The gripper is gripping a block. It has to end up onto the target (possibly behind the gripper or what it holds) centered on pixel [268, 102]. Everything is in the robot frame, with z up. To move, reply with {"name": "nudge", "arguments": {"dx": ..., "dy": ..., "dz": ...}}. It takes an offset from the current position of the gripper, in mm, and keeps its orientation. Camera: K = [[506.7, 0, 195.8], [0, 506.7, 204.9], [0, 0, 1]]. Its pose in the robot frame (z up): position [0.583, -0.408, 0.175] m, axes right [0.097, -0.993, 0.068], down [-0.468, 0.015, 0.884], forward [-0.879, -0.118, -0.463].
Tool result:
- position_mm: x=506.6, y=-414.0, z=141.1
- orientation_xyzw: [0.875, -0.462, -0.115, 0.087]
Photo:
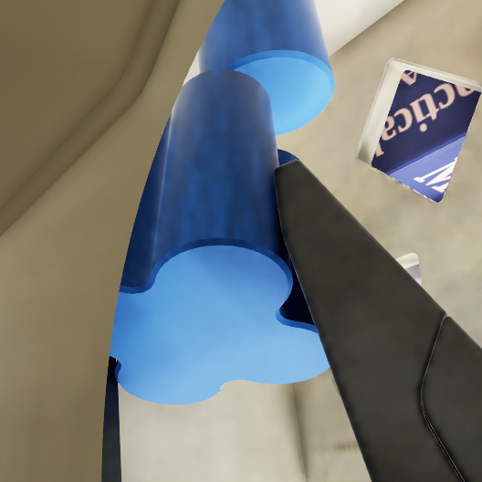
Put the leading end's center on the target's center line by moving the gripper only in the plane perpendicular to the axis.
{"name": "nudge", "arguments": {"dx": -0.7, "dy": -16.2, "dz": 0.0}}

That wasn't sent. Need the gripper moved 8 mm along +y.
{"name": "nudge", "arguments": {"dx": 0.0, "dy": 8.0, "dz": 0.0}}

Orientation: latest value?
[0.875, -0.462, -0.115, 0.087]
